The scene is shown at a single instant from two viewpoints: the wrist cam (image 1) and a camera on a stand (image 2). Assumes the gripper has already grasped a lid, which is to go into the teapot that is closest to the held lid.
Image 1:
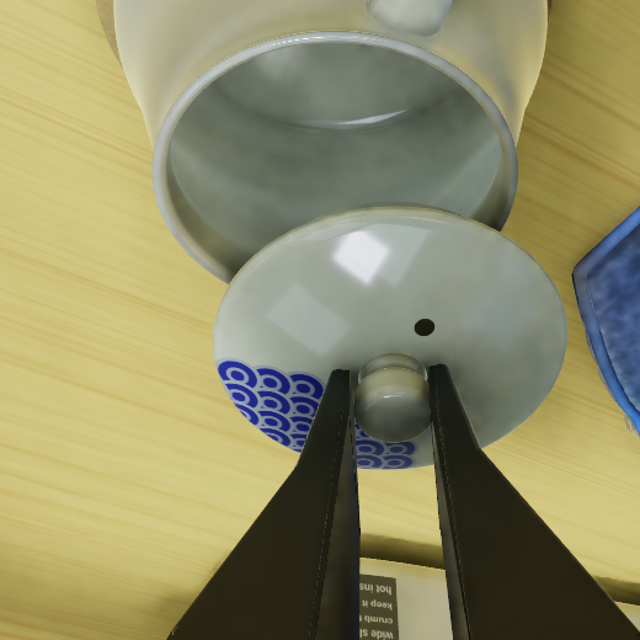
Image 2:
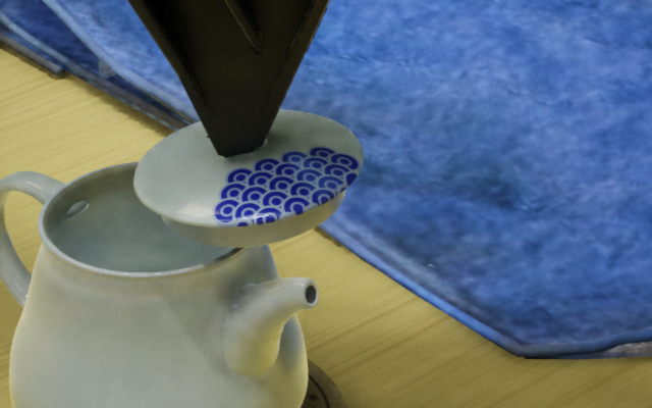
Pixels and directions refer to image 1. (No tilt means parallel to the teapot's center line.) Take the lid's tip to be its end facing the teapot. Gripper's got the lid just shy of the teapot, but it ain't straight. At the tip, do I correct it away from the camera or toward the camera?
Toward
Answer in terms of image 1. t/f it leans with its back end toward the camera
true
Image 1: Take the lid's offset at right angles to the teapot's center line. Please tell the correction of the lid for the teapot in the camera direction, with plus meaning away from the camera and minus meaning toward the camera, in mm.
-27.2 mm
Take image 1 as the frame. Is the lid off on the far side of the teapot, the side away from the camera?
Yes
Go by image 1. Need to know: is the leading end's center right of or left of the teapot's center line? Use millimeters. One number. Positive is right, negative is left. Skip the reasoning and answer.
8.4
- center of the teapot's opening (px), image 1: (337, 188)
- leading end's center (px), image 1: (389, 310)
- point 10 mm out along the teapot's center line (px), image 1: (338, 228)
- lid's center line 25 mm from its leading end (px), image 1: (394, 406)
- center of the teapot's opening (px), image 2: (150, 215)
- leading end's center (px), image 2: (253, 201)
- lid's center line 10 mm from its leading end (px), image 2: (248, 169)
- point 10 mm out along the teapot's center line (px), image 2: (148, 184)
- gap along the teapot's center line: 3.7 mm
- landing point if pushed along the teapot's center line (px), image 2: (253, 212)
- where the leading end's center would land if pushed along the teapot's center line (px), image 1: (389, 296)
